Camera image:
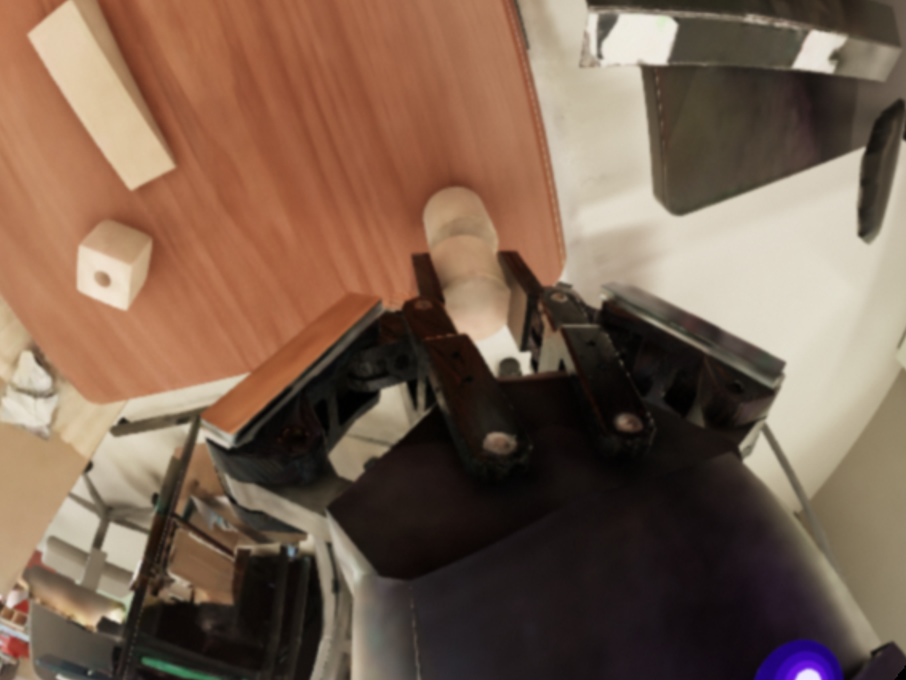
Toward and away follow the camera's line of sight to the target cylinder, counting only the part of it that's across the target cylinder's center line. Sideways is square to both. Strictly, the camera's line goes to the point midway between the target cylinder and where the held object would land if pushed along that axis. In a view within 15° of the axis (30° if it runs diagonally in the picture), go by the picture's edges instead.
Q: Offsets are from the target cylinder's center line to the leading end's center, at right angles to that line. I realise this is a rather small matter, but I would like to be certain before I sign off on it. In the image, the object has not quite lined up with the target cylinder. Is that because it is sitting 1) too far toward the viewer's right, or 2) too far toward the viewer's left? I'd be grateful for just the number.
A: 2
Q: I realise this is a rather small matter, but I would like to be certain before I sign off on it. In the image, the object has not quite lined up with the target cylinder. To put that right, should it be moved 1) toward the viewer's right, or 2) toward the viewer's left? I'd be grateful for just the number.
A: 1
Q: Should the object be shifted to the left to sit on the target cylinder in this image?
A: No
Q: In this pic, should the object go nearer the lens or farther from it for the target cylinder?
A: Nearer
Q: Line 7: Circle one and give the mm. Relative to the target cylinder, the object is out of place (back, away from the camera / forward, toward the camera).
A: Back, away from the camera, 1.7 mm
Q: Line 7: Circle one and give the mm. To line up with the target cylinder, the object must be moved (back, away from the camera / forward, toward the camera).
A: Forward, toward the camera, 1.7 mm
